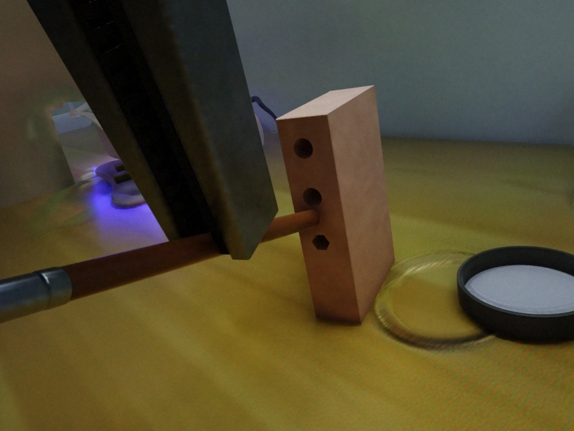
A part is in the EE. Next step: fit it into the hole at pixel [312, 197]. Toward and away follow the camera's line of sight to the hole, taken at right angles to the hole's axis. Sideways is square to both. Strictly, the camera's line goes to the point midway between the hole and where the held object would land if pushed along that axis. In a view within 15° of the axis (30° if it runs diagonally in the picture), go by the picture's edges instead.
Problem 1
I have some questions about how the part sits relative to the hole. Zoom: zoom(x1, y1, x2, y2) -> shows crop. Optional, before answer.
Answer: zoom(270, 170, 380, 280)
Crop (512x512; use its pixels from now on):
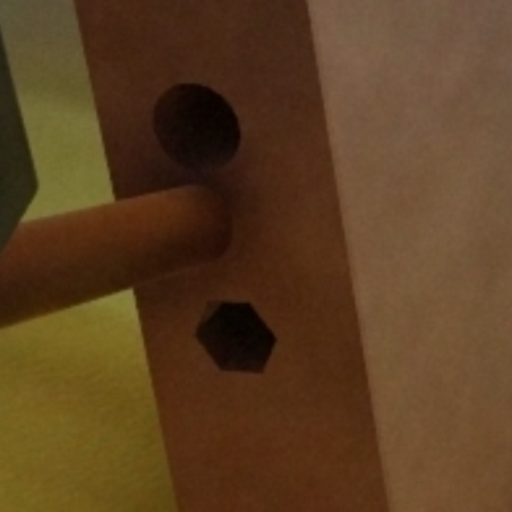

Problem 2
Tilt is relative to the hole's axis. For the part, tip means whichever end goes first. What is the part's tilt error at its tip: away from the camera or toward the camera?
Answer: The tip is off by 16° away from the camera.

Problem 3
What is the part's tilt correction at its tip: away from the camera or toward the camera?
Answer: The tip needs 16° toward the camera.

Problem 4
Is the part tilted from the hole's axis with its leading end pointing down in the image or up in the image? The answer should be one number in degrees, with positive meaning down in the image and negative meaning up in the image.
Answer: 12

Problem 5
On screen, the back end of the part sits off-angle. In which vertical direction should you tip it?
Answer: Down

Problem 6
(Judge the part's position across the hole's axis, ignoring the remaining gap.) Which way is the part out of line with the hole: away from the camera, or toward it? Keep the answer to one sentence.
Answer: It is out of line away from the camera.

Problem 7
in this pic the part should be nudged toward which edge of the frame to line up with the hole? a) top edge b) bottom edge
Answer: a

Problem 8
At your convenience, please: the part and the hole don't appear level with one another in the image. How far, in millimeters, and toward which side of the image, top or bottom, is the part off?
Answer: Toward the bottom, 5.8 mm
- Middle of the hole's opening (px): (196, 127)
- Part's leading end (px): (199, 224)
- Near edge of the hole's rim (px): (224, 98)
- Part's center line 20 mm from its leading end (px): (98, 251)
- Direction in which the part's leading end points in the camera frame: [0.42, -0.09, 0.90]
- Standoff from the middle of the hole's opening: 1.5 mm
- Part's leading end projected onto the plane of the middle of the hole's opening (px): (207, 217)
